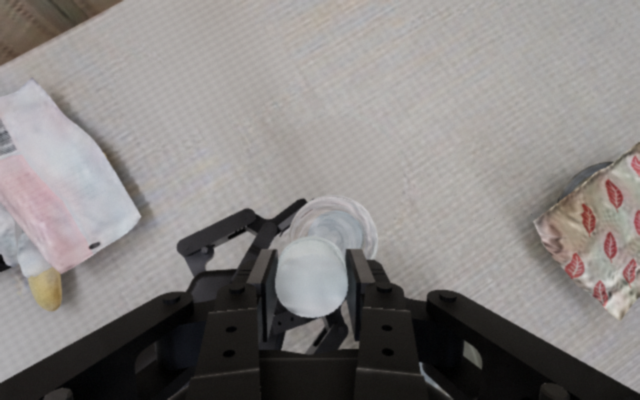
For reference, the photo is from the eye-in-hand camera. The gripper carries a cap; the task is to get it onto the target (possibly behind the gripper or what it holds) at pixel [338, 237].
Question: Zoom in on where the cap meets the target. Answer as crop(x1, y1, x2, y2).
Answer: crop(220, 170, 390, 340)
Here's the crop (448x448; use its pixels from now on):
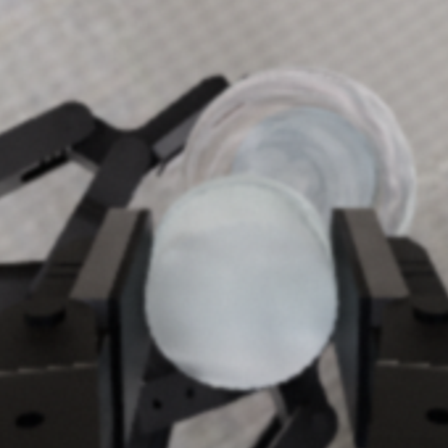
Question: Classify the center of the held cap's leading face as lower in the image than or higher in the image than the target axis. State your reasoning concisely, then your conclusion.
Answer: Leading end at (242, 258), target at (311, 178)
Gap along the axis ≈ 21.1 mm
Pushed straight on, it lands at (241, 252)
Its miss has a component of 73.4 px down in the image
Scale that way ≈ 5.25 px/mm
Offset = 73.4 / 5.25 = 14.0 mm
So: Lower
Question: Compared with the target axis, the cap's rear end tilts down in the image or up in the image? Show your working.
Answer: Leading end at (242, 258)
10 mm back along its center line: (240, 288)
If it were straight, that would be at (242, 262)
The difference has a component of 26.7 px down in the image
At about 6.42 px/mm, that's 26.7 / 6.42 = 4.2 mm
Its rear end leans asin(4.2 / 10) = 25° that way, so its leading end points up in the image
So: Down
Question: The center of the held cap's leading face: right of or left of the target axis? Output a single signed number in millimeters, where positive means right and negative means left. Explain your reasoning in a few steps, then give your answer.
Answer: Leading end at (242, 258), target at (311, 178)
Gap along the axis ≈ 21.1 mm
Pushed straight on, it lands at (241, 252)
Its miss has a component of 69.4 px left
Scale that way ≈ 5.19 px/mm
Offset = 69.4 / 5.19 = 13.4 mm
So: -13.4
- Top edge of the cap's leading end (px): (241, 174)
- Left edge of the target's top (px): (245, 178)
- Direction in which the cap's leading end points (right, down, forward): [0.00, -0.29, 0.96]
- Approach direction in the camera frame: [-0.03, 0.13, 0.99]
